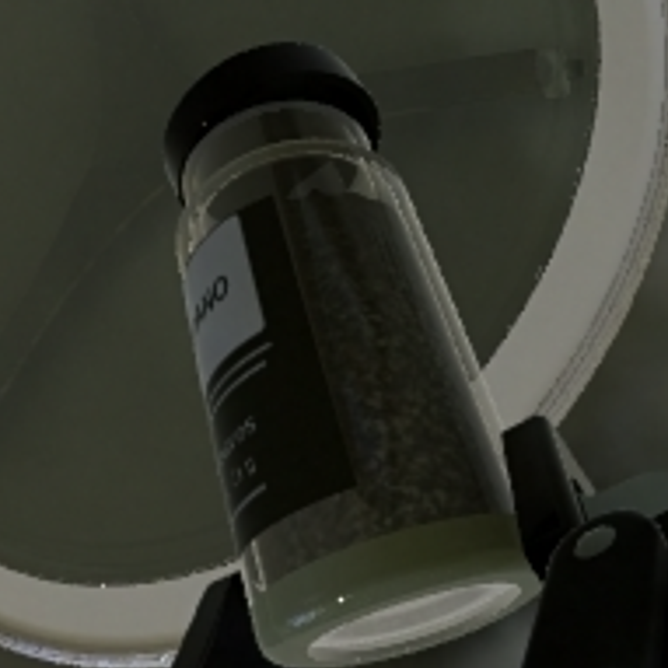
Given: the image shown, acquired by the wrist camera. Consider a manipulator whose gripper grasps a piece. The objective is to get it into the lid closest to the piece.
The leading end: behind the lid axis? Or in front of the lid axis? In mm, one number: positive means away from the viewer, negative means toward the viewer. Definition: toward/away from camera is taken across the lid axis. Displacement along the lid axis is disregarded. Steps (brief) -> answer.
Leading end at [277, 174], lid at [283, 163]
Gap along the axis ≈ 5.7 mm
Pushed straight in, it lands at [266, 156]
Its miss has a component of 15.0 px toward the viewer
Scale that way ≈ 3.38 px/mm
Offset = 15.0 / 3.38 = 4.4 mm
=> -4.4
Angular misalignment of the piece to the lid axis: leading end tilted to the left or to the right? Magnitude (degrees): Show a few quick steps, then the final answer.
Leading end at [277, 174]
50 mm back along its center line: [342, 393]
If it were straight, that would be at [397, 372]
The difference has a component of 57.3 px to the left
At about 6.2 px/mm, that's 57.3 / 6.2 = 9.2 mm
Its tail end leans asin(9.2 / 50) = 11° that way, so its leading end points to the right
=> right, 11 degrees
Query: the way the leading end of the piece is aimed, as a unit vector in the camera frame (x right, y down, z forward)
[-0.26, -0.73, 0.63]
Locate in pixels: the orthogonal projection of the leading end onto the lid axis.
[294, 181]
